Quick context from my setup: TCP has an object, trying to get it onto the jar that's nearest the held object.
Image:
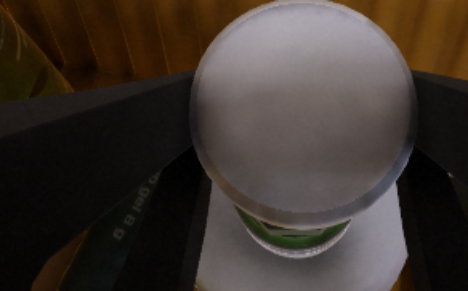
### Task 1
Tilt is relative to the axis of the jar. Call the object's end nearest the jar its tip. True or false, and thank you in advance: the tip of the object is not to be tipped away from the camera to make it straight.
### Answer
True

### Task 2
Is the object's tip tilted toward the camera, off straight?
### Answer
No.

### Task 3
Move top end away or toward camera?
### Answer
away

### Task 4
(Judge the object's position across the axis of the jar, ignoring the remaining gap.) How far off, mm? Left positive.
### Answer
-1.8 mm

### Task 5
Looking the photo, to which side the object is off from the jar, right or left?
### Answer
Right

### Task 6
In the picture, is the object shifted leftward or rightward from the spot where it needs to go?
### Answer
It's shifted rightward.

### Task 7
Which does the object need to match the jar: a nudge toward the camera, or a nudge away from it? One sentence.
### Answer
It needs a nudge away from the camera.

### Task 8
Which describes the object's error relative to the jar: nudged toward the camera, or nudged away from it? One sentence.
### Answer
It's nudged toward the camera.
